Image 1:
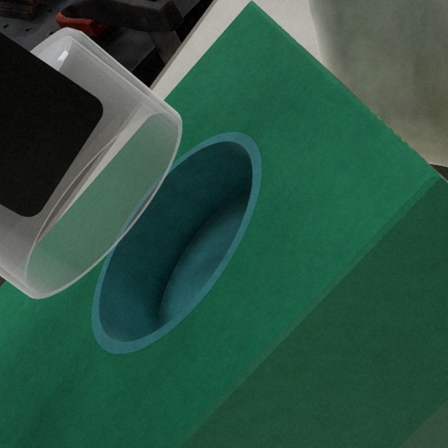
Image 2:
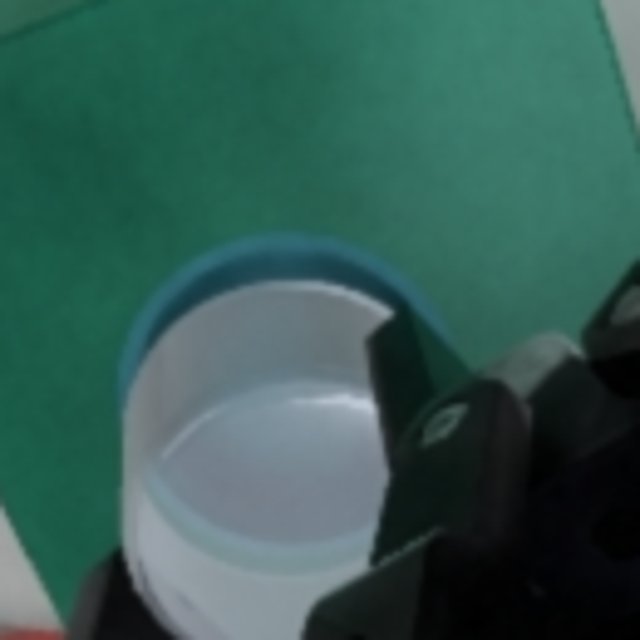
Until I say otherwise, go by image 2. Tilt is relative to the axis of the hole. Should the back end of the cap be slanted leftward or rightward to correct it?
It should be slanted leftward.

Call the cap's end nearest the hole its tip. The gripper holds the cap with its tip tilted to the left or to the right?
The tip is tilted to the left.

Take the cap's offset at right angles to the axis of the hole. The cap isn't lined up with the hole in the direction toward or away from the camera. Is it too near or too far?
Too near

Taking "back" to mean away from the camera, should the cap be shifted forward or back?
back

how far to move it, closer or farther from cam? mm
farther, 2.0 mm

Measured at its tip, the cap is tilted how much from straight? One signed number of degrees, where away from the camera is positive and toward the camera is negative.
-3°
